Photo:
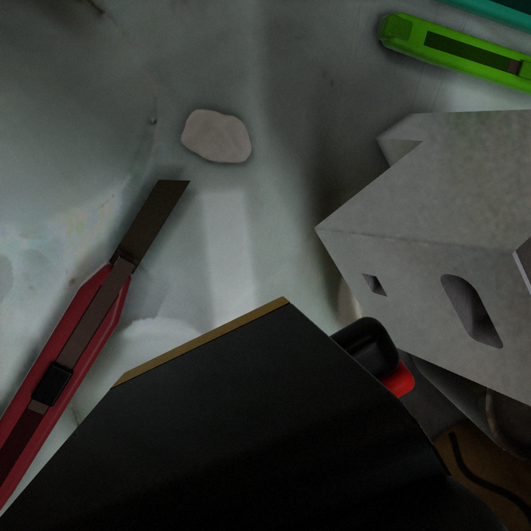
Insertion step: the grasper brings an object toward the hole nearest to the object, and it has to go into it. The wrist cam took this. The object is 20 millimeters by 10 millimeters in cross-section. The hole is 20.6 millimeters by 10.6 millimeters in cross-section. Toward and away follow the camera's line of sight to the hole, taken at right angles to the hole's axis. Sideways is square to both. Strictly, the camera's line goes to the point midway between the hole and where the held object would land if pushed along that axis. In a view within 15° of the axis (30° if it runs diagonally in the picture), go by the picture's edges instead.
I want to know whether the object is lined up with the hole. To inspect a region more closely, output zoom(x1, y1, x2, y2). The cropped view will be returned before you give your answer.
zoom(321, 200, 531, 410)
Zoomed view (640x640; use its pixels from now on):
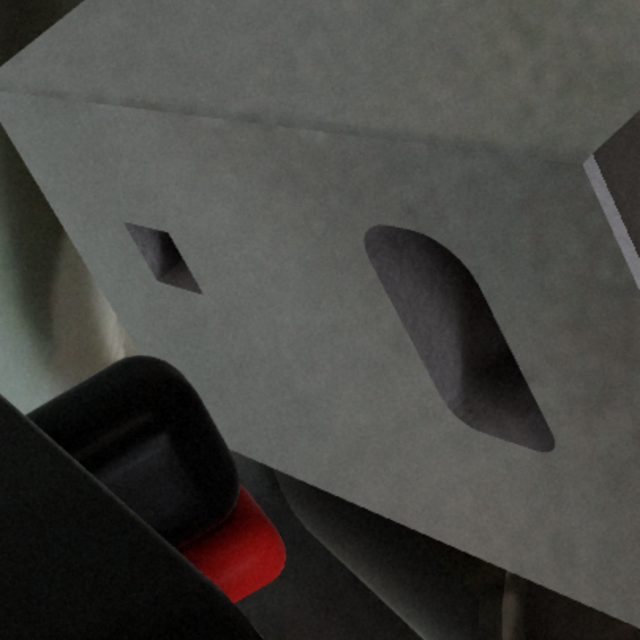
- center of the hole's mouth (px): [455, 337]
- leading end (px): [228, 450]
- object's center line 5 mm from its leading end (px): [171, 484]
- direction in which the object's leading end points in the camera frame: [0.85, -0.52, -0.06]
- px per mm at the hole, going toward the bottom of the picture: 14.4
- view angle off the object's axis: 85.7 degrees
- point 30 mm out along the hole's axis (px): [164, 610]
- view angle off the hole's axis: 62.8 degrees
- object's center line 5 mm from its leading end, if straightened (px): [181, 493]
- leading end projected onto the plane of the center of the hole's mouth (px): [377, 314]

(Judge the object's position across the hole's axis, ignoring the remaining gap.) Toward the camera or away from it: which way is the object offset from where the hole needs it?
Away

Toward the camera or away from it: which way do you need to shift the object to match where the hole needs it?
Toward

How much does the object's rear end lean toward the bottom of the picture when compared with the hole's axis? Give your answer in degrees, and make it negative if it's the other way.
-12.1

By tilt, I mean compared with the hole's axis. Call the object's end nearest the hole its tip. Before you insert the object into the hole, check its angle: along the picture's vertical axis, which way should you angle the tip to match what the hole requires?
Up

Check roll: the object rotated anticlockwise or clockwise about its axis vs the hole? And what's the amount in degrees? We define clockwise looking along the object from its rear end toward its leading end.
1.3 degrees clockwise

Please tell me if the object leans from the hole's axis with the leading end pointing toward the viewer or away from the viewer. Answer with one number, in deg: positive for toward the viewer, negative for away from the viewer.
+14.3
